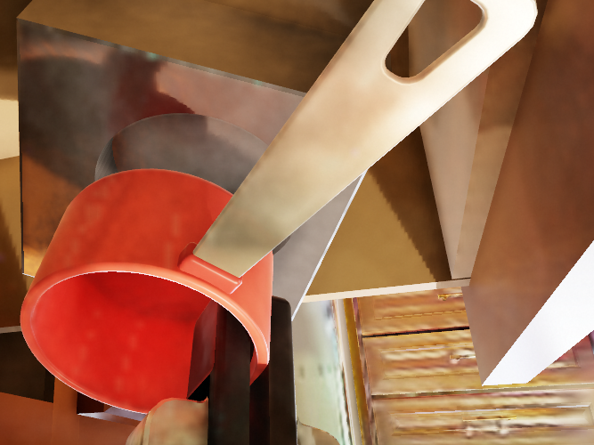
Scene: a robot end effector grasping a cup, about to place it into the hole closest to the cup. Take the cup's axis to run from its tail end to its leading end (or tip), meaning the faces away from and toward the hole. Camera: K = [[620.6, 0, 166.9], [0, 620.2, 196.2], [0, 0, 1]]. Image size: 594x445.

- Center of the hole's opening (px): (194, 200)
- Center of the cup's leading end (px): (166, 244)
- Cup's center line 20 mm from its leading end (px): (151, 309)
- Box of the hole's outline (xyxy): [94, 113, 299, 271]
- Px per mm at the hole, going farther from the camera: 2.6
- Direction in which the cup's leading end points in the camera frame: [0.17, -0.66, 0.73]
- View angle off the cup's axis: 47 deg
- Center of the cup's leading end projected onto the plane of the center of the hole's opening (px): (186, 186)

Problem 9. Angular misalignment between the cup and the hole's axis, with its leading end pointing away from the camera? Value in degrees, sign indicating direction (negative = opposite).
1

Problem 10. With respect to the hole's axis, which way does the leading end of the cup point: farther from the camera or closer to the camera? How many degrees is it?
1 deg farther

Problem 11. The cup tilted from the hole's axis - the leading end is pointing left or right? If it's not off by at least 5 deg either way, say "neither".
neither

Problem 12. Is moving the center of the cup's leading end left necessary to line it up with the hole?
No

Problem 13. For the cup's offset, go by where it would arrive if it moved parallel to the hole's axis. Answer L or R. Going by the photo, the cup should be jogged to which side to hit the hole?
R

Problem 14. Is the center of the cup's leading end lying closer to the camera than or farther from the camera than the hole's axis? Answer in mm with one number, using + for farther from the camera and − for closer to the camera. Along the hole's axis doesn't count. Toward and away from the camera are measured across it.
-4

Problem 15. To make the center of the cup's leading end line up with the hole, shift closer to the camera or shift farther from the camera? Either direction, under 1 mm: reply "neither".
Farther
